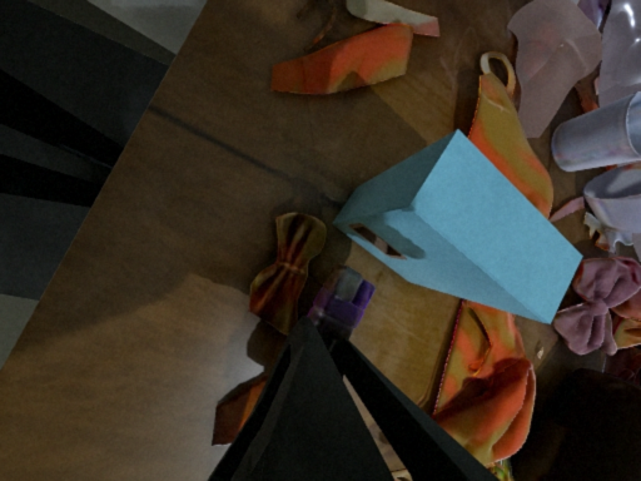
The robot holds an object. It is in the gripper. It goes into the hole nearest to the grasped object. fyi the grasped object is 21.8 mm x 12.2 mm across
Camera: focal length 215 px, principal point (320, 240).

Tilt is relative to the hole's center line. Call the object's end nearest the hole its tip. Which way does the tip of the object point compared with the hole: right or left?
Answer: Left
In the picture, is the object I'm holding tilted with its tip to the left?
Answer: Yes
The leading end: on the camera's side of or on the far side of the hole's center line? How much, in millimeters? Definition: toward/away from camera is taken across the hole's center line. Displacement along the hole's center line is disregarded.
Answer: Hard to tell from this view: somewhere between 3.0 mm to the camera's side and 7.0 mm to the far side. A closer look or another angle would help.
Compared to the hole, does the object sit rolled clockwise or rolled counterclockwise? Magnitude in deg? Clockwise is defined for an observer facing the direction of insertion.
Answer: 11.5 deg clockwise
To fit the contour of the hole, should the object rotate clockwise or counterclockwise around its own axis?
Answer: Counterclockwise
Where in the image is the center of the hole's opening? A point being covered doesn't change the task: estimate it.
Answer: (376, 241)
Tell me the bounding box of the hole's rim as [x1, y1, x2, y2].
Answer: [352, 226, 403, 256]
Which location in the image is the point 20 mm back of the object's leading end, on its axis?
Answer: (336, 309)
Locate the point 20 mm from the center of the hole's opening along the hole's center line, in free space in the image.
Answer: (354, 276)
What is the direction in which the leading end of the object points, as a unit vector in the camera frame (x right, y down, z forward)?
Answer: [0.49, -0.86, 0.14]
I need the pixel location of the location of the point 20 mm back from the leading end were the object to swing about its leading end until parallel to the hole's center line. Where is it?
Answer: (334, 307)
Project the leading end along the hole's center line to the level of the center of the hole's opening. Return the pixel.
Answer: (375, 243)
